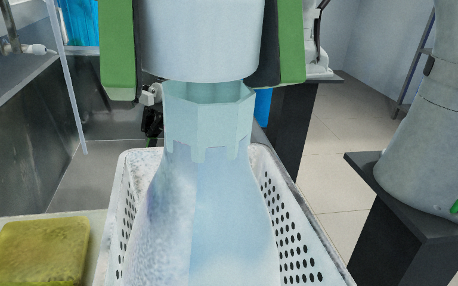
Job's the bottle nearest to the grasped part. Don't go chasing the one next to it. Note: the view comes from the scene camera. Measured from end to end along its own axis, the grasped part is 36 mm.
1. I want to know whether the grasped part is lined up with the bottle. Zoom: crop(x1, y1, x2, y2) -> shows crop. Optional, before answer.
crop(90, 0, 280, 190)
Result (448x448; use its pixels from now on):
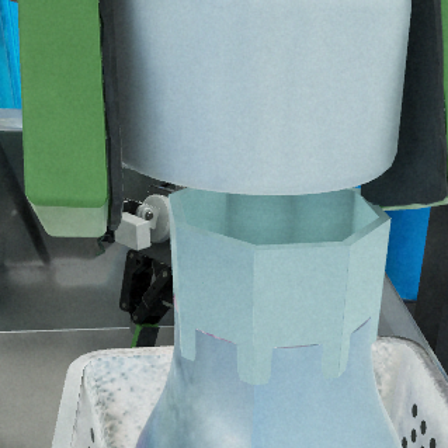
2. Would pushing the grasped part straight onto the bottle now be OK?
No. Move the grasped part 0.0031 m to the right. Then push it straight on.
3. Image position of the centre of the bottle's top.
(278, 205)
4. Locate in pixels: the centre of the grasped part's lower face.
(254, 153)
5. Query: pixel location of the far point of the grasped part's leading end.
(257, 120)
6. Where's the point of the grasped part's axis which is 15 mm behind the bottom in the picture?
(257, 22)
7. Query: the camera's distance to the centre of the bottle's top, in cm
9.1 cm
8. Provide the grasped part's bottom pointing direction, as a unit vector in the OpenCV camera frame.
[-0.07, 0.86, 0.51]
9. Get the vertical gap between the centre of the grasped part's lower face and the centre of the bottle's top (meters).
0.0068 m
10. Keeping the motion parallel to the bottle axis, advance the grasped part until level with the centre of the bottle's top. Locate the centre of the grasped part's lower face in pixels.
(254, 206)
